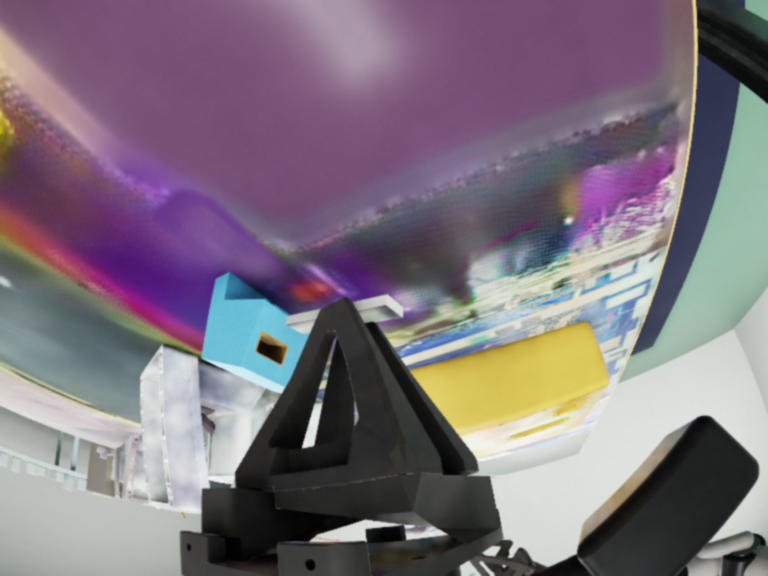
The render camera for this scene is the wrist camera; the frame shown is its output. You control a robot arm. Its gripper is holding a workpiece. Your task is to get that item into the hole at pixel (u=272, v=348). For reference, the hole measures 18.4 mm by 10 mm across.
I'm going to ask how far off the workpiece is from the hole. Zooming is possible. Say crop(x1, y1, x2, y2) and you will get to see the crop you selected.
crop(230, 240, 380, 390)
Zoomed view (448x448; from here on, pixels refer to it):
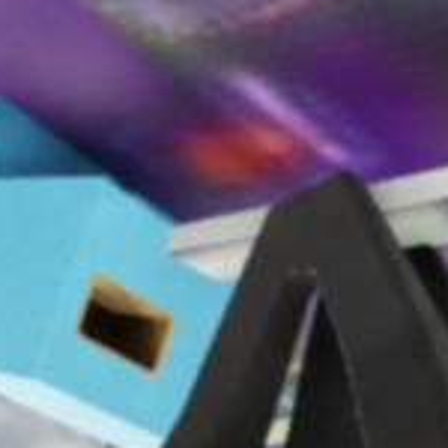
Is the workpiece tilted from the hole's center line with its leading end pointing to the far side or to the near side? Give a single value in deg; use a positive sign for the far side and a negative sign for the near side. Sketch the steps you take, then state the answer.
If it were straight, the workpiece would be seen about 46° from end-on
It's seen about 45° from end-on
Its rear end leans 46 - 45 = 1° to the near side, so its leading end points to the far side
Answer: +1
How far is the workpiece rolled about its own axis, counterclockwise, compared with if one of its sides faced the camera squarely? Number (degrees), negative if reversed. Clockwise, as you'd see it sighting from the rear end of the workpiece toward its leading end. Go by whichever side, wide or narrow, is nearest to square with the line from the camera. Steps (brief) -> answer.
Across its leading end, its midline runs from [193, 267] to [198, 241]
Square to the camera, that would run from [198, 268] to [193, 240]
So it's rolled about 29° clockwise
Answer: -29
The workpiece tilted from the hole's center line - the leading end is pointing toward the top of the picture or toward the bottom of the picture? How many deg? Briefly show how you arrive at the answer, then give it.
Leading end at [196, 254]
30 mm back along its center line: [342, 227]
If it were straight, that would be at [347, 261]
The difference has a component of 33.5 px toward the top of the picture
At about 7.02 px/mm, that's 33.5 / 7.02 = 4.8 mm
Its rear end leans asin(4.8 / 30) = 9° that way, so its leading end points toward the bottom of the picture
Answer: down, 9°
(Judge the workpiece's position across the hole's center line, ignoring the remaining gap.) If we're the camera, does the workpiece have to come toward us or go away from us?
toward us
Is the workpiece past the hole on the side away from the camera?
Yes
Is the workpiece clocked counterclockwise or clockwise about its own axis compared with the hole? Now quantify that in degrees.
counterclockwise, 3°
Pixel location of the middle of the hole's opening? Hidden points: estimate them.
[125, 325]
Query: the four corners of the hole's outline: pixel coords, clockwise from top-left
[97, 275], [170, 318], [153, 372], [77, 332]
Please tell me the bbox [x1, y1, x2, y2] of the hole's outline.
[77, 275, 170, 372]
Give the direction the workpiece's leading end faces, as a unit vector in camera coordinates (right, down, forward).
[-0.84, 0.19, 0.50]
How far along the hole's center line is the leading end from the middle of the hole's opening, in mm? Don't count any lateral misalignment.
13.5 mm
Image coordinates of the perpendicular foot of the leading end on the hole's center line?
[182, 332]
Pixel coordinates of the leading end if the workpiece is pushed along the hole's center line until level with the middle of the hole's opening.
[139, 251]
